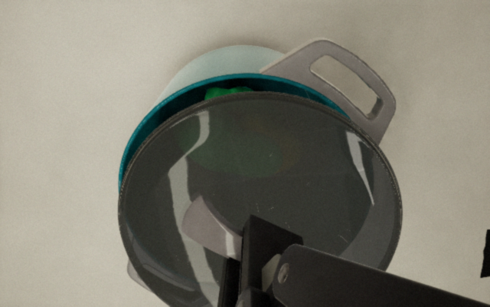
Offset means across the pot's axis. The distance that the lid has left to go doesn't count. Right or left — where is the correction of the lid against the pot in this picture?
Left

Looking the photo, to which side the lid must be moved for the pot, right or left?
Left

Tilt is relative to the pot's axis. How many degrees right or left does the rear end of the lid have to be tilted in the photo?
3° right.

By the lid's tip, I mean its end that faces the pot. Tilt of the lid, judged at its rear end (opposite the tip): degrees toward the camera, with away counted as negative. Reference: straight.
3°

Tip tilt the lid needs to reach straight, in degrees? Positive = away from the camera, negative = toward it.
-3°

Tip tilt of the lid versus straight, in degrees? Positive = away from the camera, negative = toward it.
+3°

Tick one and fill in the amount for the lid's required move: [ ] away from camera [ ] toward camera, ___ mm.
Toward camera, 2.6 mm

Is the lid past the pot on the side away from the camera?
Yes
